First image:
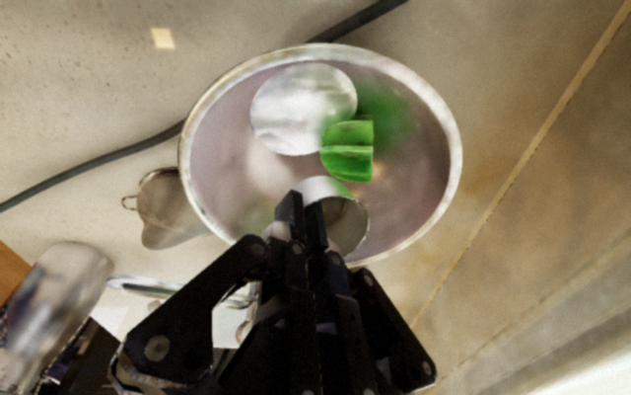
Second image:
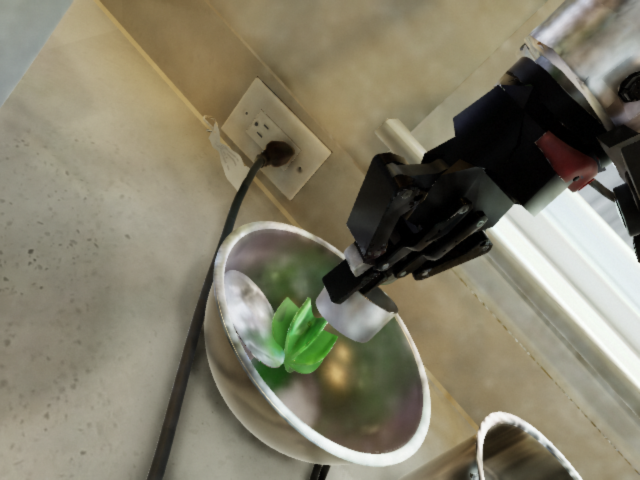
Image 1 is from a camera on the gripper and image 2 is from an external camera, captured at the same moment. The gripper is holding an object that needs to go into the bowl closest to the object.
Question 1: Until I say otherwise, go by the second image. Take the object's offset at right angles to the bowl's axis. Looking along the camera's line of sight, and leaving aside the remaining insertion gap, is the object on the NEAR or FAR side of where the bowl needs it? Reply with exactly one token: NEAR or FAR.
NEAR

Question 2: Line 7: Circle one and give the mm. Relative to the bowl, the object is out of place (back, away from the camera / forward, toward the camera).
Forward, toward the camera, 2.1 mm

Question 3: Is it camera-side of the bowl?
Yes.

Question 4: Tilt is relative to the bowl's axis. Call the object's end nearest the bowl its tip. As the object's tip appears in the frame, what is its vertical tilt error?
Tip tilted down

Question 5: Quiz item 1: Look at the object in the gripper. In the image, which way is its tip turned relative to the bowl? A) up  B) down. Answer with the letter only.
B

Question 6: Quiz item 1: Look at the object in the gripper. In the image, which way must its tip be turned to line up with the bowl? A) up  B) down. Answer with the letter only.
A

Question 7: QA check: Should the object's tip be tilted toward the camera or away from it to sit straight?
The tip should be tilted 13° away from the camera.

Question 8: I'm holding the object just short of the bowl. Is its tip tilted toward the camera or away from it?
Toward the camera.

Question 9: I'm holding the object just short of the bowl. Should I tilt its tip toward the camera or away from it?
Away from the camera.
